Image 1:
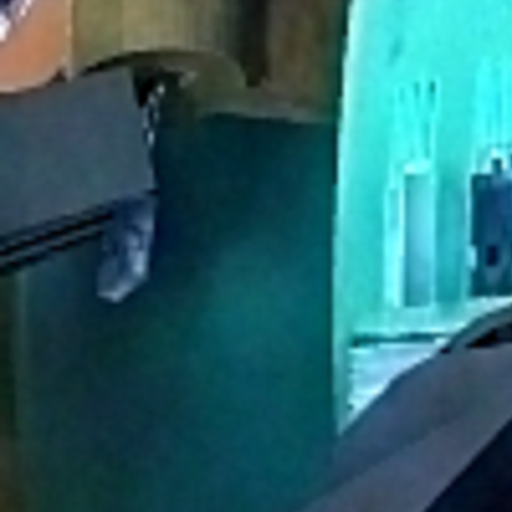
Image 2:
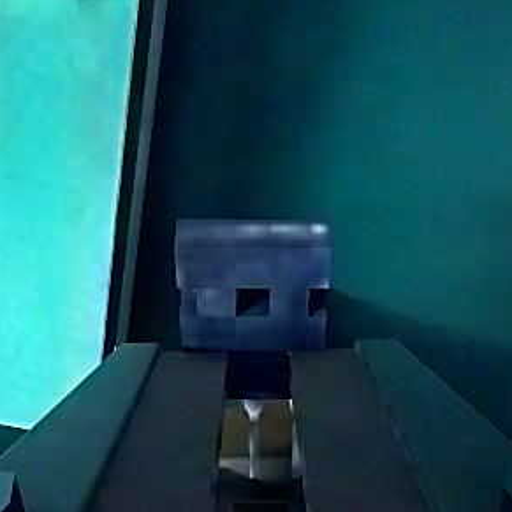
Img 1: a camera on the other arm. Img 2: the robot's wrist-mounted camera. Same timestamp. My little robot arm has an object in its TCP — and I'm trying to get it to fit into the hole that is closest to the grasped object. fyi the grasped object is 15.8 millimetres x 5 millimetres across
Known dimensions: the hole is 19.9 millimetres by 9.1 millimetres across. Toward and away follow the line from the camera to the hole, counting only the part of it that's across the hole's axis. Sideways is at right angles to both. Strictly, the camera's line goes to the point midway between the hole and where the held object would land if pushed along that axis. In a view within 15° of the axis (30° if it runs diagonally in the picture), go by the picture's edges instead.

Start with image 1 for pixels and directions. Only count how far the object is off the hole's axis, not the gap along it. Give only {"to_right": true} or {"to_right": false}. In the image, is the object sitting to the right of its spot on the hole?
{"to_right": false}
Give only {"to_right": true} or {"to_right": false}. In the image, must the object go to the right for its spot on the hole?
{"to_right": true}
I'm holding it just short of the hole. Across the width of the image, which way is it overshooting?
To the left.
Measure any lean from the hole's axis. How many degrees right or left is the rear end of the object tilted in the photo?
11.8° left.
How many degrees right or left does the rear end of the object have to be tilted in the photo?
11.8° right.
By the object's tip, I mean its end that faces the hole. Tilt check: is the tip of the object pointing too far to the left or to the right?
right
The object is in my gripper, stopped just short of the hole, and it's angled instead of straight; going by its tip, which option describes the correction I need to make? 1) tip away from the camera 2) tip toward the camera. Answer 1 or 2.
2
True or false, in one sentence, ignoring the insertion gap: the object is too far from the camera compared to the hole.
False, it is not too far from the camera.
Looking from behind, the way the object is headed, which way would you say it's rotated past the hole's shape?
Counterclockwise.
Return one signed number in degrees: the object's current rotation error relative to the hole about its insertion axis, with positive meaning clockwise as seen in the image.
-2.5
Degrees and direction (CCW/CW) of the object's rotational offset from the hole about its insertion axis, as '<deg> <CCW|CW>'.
2.5 CCW
